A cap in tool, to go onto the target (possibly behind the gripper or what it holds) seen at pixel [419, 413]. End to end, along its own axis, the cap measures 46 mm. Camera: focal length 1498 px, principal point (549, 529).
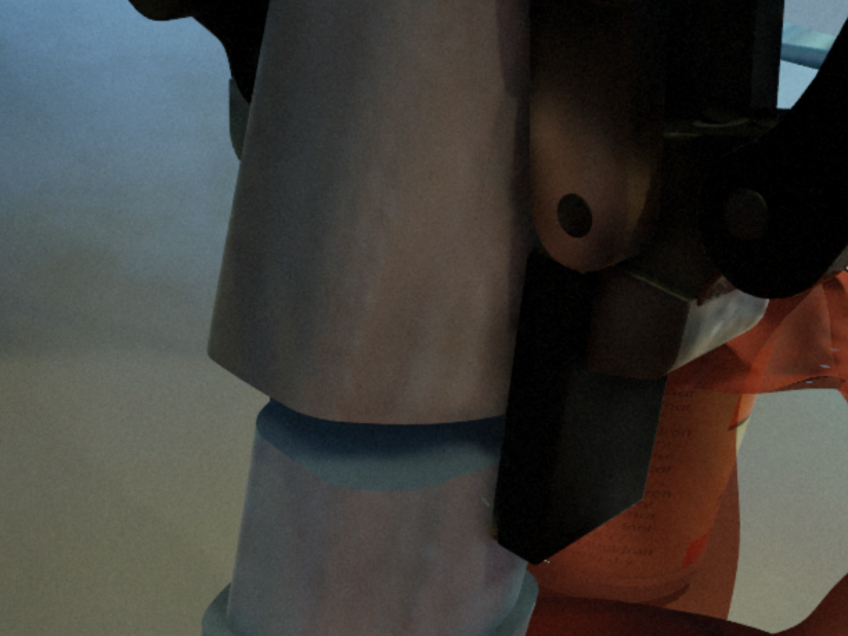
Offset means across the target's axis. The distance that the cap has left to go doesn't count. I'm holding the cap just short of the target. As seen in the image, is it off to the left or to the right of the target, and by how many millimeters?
To the left, 3 mm

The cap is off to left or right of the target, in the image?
Left

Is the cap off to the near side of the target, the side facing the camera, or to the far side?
far

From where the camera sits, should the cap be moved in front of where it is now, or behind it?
in front

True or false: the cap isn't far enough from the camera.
False

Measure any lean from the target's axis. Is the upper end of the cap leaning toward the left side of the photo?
No

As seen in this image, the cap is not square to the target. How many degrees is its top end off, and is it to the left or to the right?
2 degrees, to the right

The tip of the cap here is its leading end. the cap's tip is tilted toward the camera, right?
yes

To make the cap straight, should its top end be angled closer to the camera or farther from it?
It should be angled closer to the camera.
